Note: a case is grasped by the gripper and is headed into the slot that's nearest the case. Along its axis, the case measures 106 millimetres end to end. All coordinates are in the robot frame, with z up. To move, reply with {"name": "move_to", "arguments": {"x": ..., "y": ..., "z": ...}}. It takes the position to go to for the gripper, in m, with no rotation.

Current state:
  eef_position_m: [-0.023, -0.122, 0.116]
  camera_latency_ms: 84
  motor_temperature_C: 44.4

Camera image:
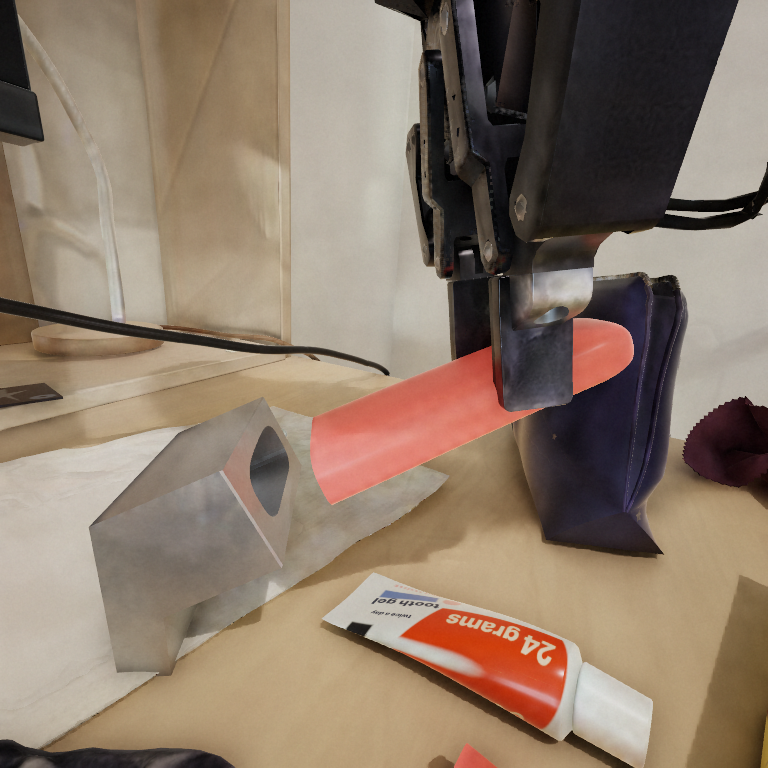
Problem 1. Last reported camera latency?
84 ms
